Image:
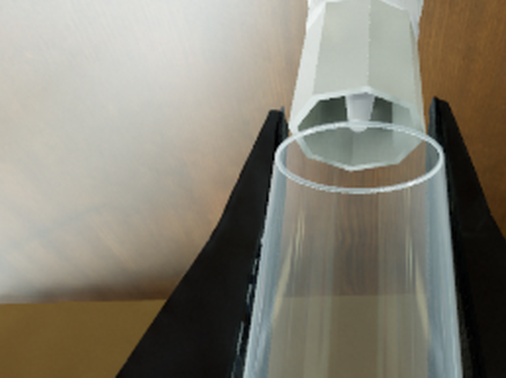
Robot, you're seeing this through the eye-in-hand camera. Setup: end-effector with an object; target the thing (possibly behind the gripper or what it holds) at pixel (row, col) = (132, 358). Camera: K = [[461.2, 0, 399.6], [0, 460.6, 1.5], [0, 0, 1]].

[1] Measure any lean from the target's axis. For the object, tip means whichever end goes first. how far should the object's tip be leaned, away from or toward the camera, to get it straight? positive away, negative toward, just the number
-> +10.4°
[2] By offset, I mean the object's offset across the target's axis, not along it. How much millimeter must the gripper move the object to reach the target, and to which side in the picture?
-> 0.6 mm to the left
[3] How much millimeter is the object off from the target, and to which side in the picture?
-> 0.6 mm to the right
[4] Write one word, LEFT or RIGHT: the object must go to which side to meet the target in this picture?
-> LEFT
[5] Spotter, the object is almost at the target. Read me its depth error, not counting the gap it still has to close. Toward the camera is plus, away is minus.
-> -3.6 mm
